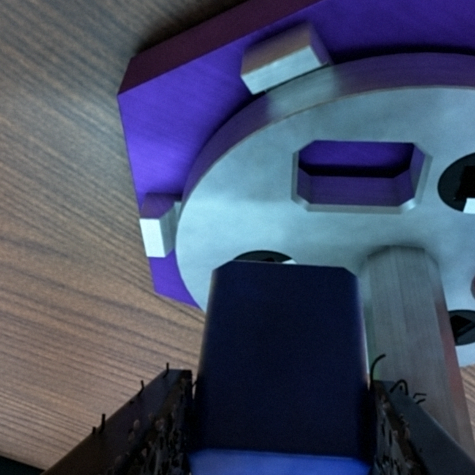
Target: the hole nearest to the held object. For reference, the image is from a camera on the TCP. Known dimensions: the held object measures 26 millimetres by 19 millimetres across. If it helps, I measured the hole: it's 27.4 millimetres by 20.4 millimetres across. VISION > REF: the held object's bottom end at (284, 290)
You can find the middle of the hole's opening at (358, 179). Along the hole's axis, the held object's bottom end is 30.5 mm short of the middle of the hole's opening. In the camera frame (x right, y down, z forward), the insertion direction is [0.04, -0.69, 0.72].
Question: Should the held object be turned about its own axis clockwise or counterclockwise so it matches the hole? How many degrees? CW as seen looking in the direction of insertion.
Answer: counterclockwise, 1°

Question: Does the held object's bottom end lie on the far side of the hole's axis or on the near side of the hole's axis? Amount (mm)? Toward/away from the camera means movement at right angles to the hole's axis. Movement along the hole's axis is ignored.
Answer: near side, 2.6 mm

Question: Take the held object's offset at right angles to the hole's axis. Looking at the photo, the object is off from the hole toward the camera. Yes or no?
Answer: Yes

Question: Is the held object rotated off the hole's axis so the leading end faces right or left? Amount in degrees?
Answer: right, 1°

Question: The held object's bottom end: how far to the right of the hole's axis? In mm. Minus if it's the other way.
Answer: -15.6
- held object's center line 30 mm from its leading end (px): (277, 464)
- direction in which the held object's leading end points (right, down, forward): [0.06, -0.70, 0.71]
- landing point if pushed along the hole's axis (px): (287, 173)
